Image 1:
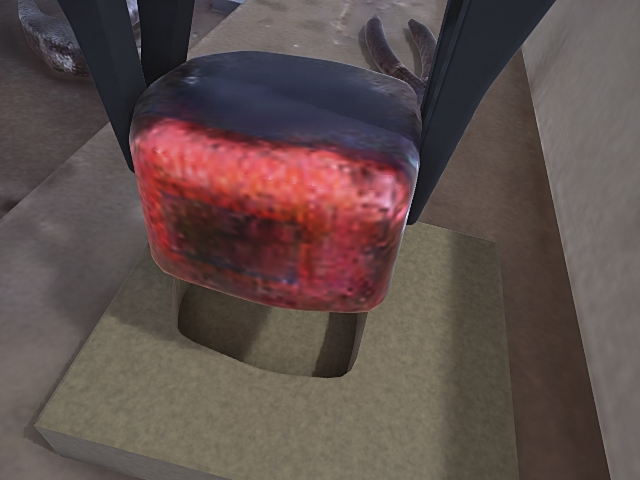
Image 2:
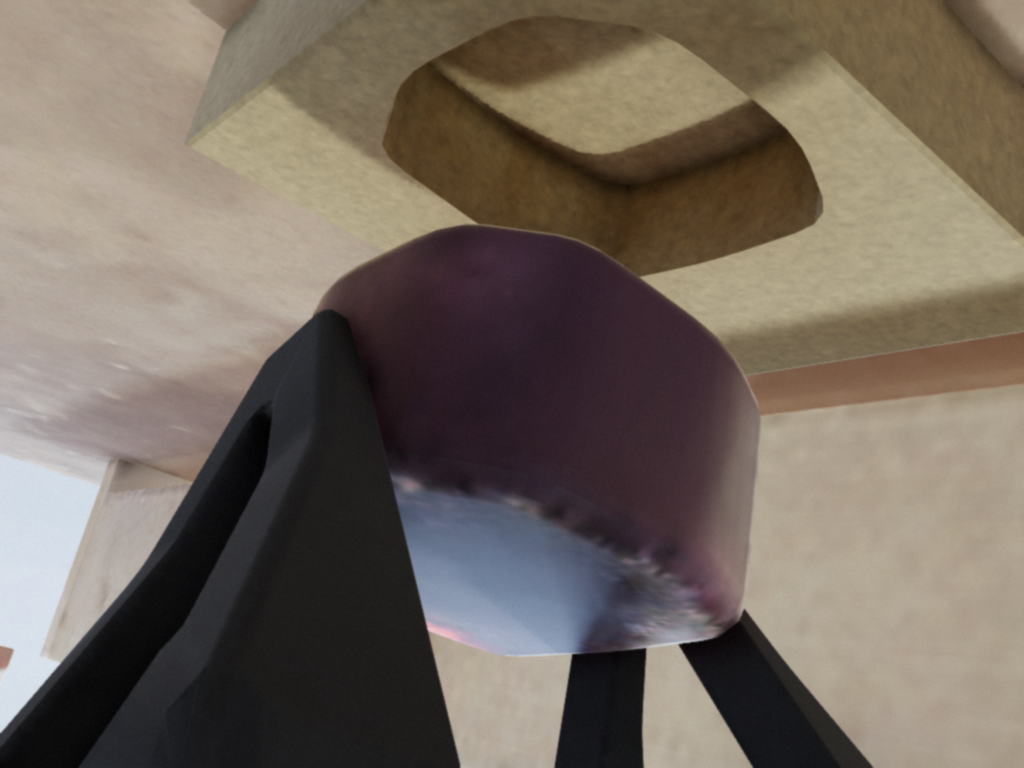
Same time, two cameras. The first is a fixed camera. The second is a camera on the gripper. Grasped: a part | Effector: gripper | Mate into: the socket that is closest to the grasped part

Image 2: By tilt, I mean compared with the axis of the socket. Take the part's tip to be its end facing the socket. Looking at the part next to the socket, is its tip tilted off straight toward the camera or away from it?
Its tip is tilted off away from the camera.

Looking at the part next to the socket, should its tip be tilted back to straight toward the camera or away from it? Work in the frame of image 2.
Its tip should be tilted back toward the camera.

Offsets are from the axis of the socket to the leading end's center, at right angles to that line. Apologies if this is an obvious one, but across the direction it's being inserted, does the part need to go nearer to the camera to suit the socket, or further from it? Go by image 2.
nearer

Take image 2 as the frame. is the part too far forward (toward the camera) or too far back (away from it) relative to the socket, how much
too far back, 4.4 mm

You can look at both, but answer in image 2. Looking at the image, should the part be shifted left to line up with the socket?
No

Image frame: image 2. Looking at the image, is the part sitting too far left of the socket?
Yes
